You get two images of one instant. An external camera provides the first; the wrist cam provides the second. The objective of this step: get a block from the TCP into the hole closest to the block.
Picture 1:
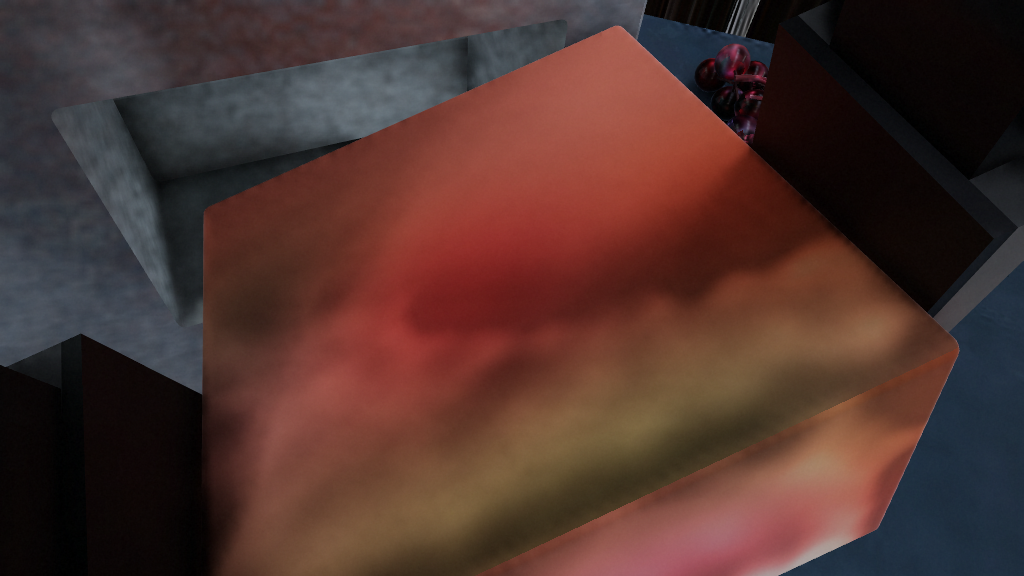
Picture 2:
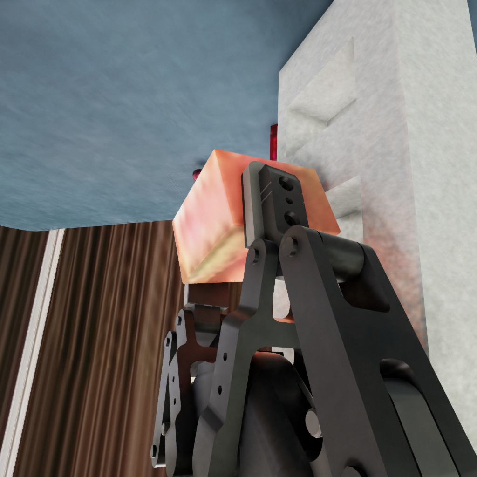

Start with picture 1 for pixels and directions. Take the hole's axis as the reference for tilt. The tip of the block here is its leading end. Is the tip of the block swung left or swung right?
It's swung right.
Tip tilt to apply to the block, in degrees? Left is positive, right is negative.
+3.8°
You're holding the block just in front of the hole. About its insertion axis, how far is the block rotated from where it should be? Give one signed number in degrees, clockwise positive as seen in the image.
-17.3°
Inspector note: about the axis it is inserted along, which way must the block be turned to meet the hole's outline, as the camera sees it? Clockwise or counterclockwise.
clockwise
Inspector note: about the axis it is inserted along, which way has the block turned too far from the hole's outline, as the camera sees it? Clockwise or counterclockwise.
counterclockwise
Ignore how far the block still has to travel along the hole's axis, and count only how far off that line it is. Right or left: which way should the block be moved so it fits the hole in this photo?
left
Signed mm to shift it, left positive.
11 mm
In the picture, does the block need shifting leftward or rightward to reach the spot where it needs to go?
It needs shifting leftward.
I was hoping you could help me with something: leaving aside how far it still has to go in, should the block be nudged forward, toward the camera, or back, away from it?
forward
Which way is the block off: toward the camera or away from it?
Away from the camera, 7 mm.
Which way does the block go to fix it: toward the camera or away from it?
Toward the camera, 7 mm.
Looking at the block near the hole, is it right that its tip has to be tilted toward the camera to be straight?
Yes
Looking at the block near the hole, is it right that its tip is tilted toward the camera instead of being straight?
No
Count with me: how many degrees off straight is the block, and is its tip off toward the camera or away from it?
10.7 degrees, away from the camera.
